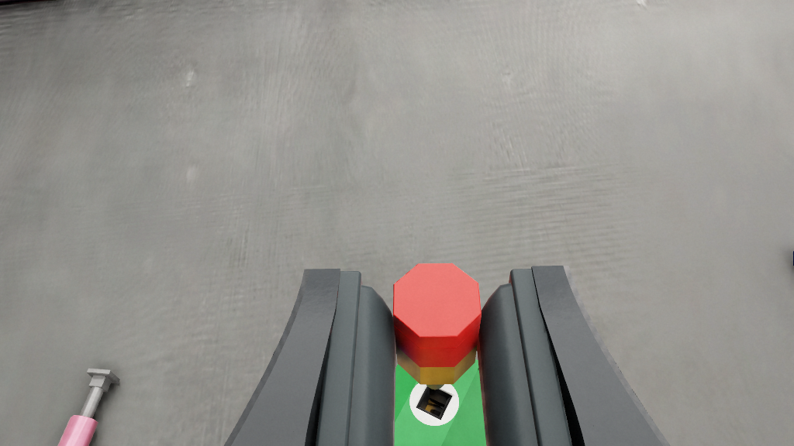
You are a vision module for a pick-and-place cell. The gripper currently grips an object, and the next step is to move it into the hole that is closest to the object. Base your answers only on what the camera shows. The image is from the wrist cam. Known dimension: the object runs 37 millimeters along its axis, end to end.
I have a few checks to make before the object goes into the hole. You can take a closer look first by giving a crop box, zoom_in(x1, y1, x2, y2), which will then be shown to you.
zoom_in(360, 246, 560, 446)
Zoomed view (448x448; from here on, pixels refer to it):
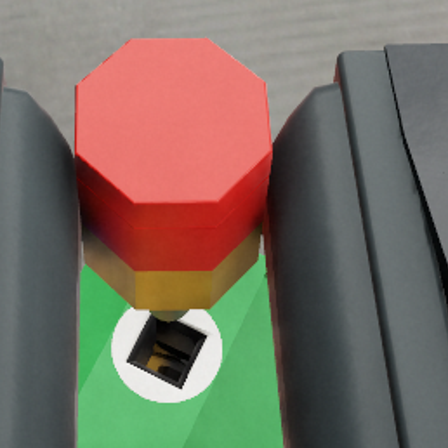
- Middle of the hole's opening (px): (167, 347)
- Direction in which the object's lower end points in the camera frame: [0.04, 0.63, 0.77]
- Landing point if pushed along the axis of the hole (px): (169, 377)
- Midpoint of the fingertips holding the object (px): (168, 128)
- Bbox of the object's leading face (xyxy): [146, 285, 190, 327]
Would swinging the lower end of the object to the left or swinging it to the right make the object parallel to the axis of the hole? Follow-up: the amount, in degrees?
Right, 1°
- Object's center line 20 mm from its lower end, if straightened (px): (167, 217)
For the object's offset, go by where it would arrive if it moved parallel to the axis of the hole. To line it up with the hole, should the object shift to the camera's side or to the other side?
the other side
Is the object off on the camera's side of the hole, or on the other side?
the camera's side
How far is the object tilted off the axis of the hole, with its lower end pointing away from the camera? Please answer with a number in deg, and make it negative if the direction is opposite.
-1
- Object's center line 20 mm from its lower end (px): (170, 214)
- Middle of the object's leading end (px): (168, 306)
